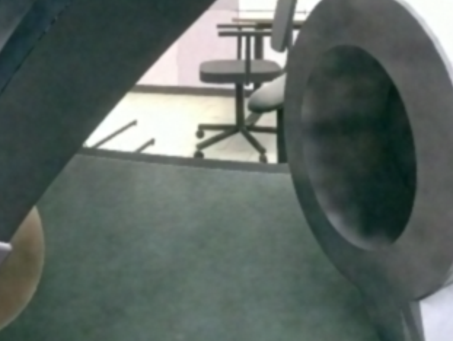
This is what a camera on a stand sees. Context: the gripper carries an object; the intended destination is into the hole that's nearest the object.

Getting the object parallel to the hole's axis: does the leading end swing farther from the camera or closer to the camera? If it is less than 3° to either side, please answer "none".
closer
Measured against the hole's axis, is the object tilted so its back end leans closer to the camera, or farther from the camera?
closer
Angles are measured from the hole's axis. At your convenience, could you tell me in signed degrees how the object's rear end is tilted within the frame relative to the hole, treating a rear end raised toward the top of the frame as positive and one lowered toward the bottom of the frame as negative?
+11°
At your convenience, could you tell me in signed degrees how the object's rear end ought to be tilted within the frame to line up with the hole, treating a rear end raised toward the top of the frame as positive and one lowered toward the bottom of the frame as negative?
-11°
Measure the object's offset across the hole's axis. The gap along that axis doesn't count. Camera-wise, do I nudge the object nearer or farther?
nearer
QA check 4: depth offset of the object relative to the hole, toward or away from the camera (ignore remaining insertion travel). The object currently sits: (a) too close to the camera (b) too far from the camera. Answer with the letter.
b
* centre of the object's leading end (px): (43, 245)
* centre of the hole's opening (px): (346, 149)
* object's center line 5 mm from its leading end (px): (19, 243)
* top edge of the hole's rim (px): (326, 51)
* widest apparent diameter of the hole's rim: 208 px
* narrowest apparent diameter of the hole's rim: 110 px
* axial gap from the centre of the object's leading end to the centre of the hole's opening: 63 mm
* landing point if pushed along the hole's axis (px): (335, 189)
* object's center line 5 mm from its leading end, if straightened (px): (20, 248)
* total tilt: 13°
